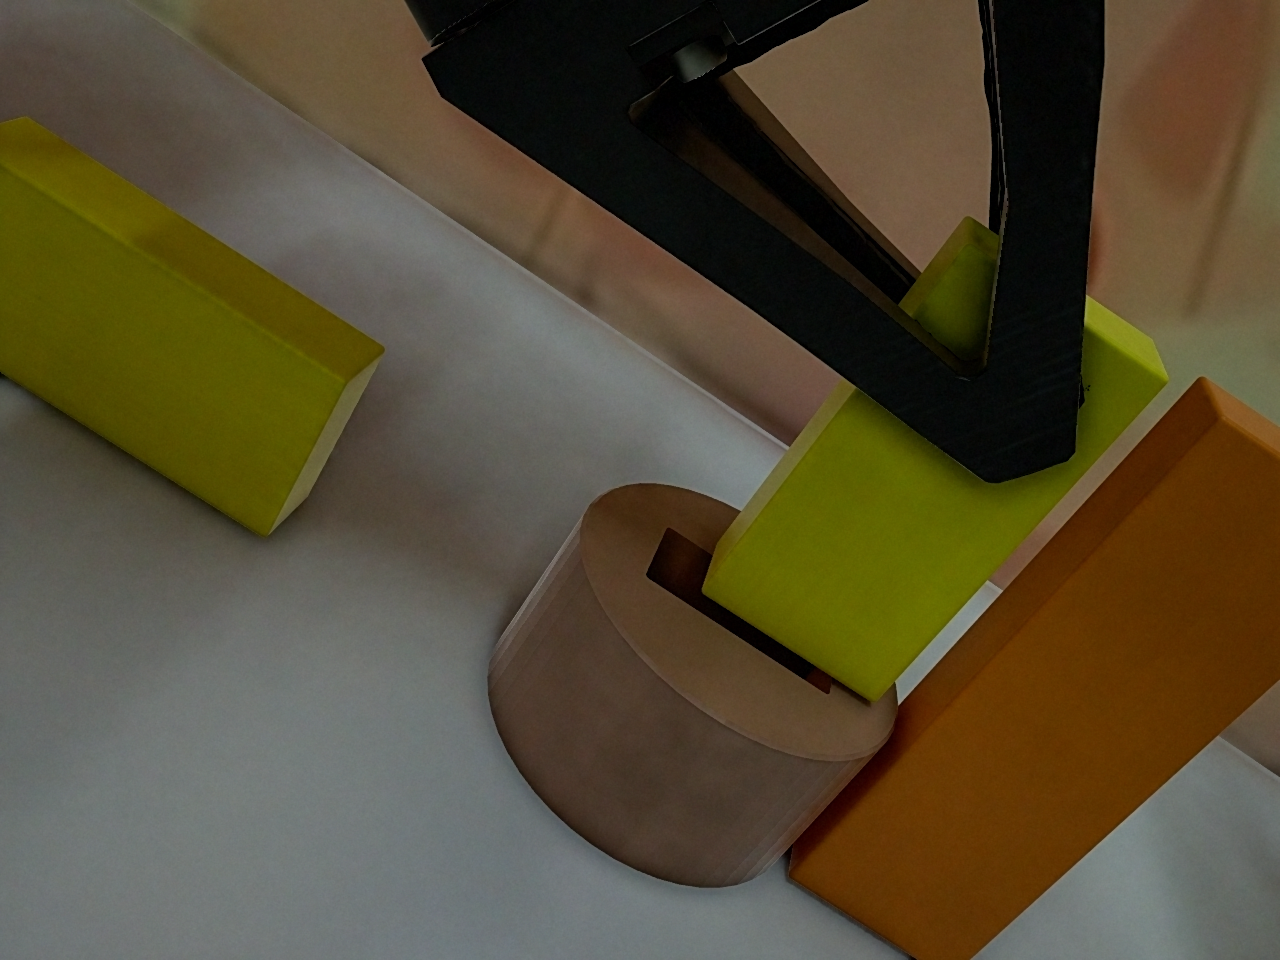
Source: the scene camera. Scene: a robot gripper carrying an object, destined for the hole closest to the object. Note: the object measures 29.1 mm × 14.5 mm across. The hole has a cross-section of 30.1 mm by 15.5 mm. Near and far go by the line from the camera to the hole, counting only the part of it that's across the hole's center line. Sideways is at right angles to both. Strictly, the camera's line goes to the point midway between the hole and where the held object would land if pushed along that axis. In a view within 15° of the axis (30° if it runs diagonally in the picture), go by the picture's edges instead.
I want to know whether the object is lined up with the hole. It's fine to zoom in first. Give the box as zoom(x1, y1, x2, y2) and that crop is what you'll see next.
zoom(530, 450, 1000, 920)
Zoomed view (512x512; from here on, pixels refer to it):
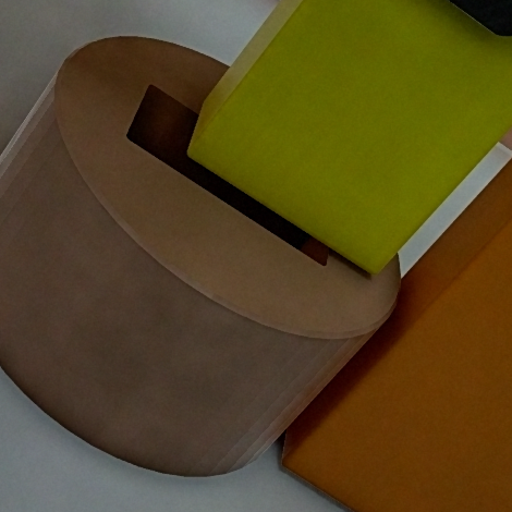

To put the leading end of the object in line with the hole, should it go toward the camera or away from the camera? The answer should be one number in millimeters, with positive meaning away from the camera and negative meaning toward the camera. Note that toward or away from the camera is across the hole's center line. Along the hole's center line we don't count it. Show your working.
Bottom at (285, 188), hole at (235, 172)
Gap along the axis ≈ 0.9 mm
Pushed straight in, it lands at (282, 193)
Its miss has a component of 13.3 px away from the camera
Scale that way ≈ 3.69 px/mm
Offset = 13.3 / 3.69 = 3.6 mm
Final answer: -3.6

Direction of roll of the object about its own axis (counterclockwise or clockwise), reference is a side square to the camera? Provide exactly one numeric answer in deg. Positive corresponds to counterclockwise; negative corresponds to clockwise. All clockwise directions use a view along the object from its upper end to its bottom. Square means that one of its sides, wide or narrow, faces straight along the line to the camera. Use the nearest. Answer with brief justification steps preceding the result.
Across its bottom, its midline runs from (193, 128) to (377, 247)
Square to the camera, that would run from (200, 117) to (373, 261)
So it's rolled about 14° counterclockwise
Final answer: 14

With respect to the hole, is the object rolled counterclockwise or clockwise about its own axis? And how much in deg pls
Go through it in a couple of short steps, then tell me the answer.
Across its bottom, its midline runs from (193, 128) to (377, 247)
Matched to the hole, that would run from (193, 127) to (377, 248)
So it's rolled about 1° counterclockwise
Final answer: counterclockwise, 1 degree

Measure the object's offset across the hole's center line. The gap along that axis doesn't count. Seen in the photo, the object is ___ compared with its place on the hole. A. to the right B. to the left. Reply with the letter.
A

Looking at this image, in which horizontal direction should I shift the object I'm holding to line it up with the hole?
To the left.
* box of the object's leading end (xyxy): [183, 102, 380, 279]
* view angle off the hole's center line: 61 degrees
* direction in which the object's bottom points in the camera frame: [-0.50, 0.73, 0.47]
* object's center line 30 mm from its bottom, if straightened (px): (423, 19)
